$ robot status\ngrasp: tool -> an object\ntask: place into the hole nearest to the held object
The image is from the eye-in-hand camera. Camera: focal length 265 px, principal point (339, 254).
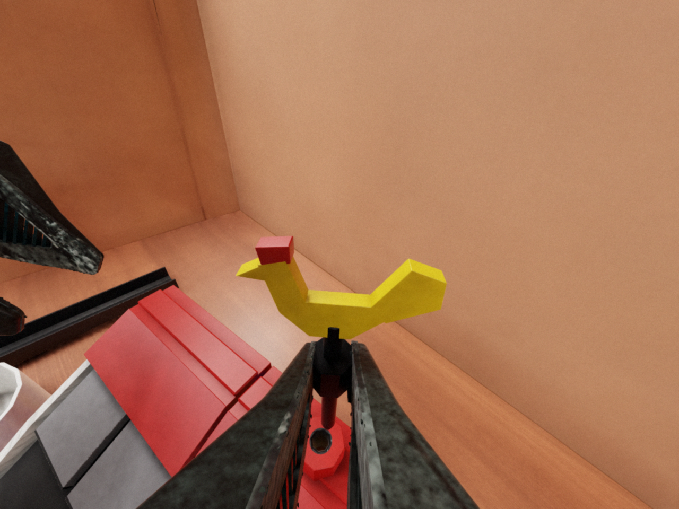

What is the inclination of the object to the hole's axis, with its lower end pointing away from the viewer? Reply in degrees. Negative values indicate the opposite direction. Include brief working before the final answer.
If it were straight, the object would be seen about 20° from end-on
It's seen about 21° from end-on
Its top leans 21 - 20 = 1° away from the viewer, so its lower end points toward the viewer
Answer: -1

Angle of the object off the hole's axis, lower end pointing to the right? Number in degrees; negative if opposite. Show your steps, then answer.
Lower end at (327, 427)
50 mm back along its center line: (331, 361)
If it were straight, that would be at (331, 365)
The difference has a component of 0.5 px to the right
At about 3.06 px/mm, that's 0.5 / 3.06 = 0.2 mm
Its top leans asin(0.2 / 50) = 0° that way
Answer: 0

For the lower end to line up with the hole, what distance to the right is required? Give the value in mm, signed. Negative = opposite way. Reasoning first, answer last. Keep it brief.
Lower end at (327, 427), hole at (320, 440)
Gap along the axis ≈ 17.9 mm
Pushed straight in, it lands at (326, 442)
Its miss has a component of 6.1 px to the right
Scale that way ≈ 2.08 px/mm
Offset = 6.1 / 2.08 = 2.9 mm
Answer: -2.9
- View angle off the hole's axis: 18°
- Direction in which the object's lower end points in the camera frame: [-0.05, 0.81, 0.58]
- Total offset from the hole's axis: 3.0 mm
